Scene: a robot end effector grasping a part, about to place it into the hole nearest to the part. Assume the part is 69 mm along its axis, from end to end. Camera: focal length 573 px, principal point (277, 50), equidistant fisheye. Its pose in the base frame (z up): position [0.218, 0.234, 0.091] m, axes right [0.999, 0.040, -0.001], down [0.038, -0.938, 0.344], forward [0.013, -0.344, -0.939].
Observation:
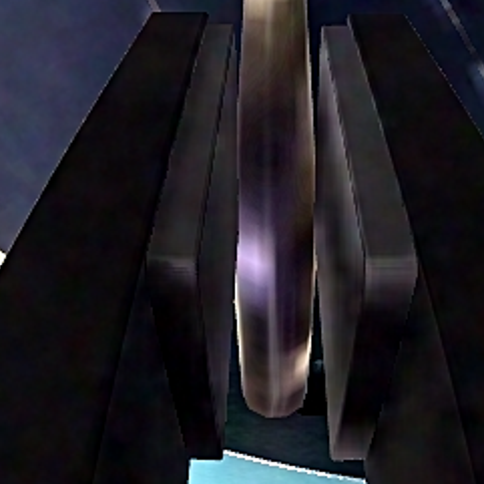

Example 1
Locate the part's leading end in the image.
(274, 393)

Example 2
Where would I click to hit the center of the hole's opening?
(314, 385)

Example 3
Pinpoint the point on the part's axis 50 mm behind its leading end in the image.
(274, 129)

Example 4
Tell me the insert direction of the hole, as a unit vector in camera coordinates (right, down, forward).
[0.00, 0.94, 0.34]

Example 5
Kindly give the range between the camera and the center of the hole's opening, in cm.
10.4 cm

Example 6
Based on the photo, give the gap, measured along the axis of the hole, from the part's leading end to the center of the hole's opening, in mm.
1.3 mm

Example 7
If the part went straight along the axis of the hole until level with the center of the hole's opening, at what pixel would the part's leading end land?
(274, 397)

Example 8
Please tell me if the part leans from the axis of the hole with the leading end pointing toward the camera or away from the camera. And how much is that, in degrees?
Toward, 2.0 degrees

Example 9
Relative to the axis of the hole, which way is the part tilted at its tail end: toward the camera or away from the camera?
Away

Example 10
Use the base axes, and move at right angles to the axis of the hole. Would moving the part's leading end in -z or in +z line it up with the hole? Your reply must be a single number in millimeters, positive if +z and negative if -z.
-2.5

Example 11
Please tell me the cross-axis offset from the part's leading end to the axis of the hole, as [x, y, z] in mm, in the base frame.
[6.7, 0.2, -2.5]

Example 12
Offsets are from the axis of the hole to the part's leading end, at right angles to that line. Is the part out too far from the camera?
No

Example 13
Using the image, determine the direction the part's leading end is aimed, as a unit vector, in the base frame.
[0.04, -1.00, 0.04]

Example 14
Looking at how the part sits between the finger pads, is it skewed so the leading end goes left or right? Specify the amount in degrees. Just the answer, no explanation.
Right, 0.4 degrees

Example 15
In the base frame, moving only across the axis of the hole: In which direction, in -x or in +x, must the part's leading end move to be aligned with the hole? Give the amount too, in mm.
+x, 6.7 mm

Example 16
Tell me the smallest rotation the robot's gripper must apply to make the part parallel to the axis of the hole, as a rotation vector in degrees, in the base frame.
[2, 0, 0]
